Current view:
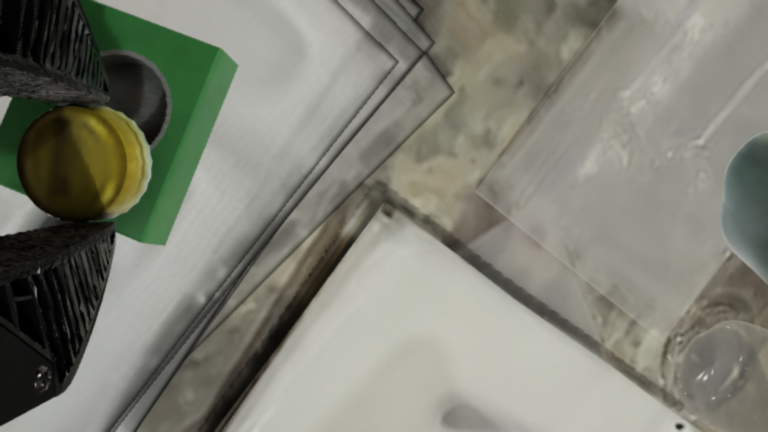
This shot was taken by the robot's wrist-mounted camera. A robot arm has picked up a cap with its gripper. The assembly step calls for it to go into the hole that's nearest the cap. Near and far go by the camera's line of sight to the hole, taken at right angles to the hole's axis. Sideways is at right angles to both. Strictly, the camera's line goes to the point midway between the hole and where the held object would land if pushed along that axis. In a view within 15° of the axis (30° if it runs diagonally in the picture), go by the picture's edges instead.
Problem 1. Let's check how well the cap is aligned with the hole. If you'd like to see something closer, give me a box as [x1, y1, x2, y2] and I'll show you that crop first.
[0, 0, 420, 420]
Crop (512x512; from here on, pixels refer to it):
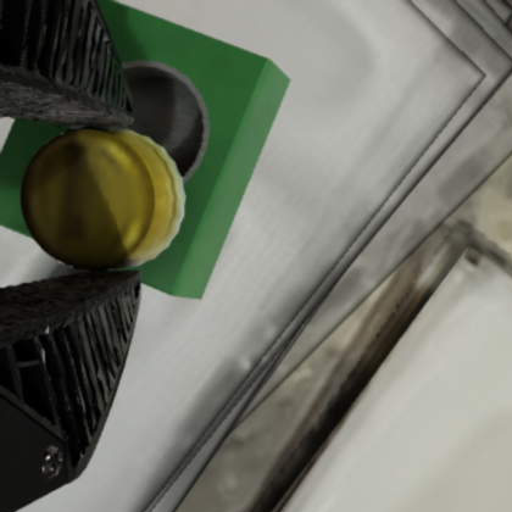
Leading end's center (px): (118, 198)
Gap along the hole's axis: 14.6 mm
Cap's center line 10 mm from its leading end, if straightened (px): (95, 191)
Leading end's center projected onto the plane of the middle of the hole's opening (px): (147, 208)
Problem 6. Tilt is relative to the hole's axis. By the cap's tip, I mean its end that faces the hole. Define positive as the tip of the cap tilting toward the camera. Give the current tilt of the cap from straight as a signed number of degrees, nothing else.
-3.6
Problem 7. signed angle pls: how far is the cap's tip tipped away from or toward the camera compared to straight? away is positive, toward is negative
+3.6°
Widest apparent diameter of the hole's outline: 132 px
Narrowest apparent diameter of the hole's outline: 125 px
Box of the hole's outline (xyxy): [75, 66, 203, 196]
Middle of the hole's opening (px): (139, 130)
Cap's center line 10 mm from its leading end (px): (95, 199)
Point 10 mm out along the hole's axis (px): (119, 120)
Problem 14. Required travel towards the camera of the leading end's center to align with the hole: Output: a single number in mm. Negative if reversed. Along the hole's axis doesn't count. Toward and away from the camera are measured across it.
-8.8
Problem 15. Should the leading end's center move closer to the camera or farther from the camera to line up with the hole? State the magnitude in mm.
8.8 mm farther
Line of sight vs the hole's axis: 26.0°
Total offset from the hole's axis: 17.4 mm
